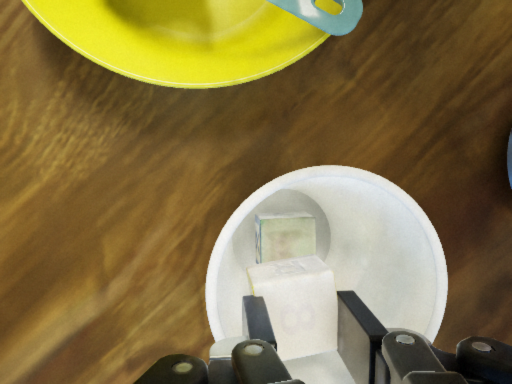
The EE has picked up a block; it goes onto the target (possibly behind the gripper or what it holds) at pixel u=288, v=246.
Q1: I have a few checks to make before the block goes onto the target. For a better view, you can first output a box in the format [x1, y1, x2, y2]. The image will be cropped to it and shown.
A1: [130, 170, 340, 380]
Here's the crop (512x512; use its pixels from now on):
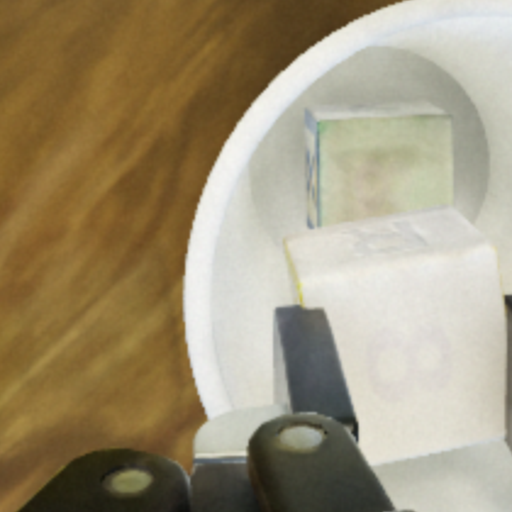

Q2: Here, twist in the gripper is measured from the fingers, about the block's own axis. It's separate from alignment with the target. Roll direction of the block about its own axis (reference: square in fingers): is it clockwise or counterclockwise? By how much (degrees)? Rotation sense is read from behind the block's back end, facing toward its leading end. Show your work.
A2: Across its leading end, its midline runs from (295, 317) to (464, 284)
Square in the fingers, that would run from (293, 304) to (465, 296)
So it's rolled about 8° counterclockwise
So: counterclockwise, 8 deg

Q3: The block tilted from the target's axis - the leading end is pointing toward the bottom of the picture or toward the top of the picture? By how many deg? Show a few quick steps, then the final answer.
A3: Leading end at (380, 300)
20 mm back along its center line: (402, 341)
If it were straight, that would be at (402, 339)
The difference has a component of 1.6 px toward the bottom of the picture
At about 6.43 px/mm, that's 1.6 / 6.43 = 0.2 mm
Its back end leans asin(0.2 / 20) = 1° that way, so its leading end points toward the top of the picture
So: up, 1 deg

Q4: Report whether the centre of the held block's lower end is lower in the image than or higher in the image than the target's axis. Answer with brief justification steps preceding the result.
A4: Leading end at (380, 300), target at (387, 185)
Gap along the axis ≈ 52.5 mm
Pushed straight on, it lands at (339, 229)
Its miss has a component of 43.0 px toward the bottom of the picture
Scale that way ≈ 4.57 px/mm
Offset = 43.0 / 4.57 = 9.4 mm
So: lower

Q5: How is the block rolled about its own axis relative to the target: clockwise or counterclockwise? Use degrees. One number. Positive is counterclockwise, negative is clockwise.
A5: 8
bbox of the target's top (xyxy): [316, 113, 456, 257]
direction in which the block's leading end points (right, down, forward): [-0.10, -0.09, 0.99]
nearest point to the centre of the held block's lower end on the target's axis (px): (441, 244)
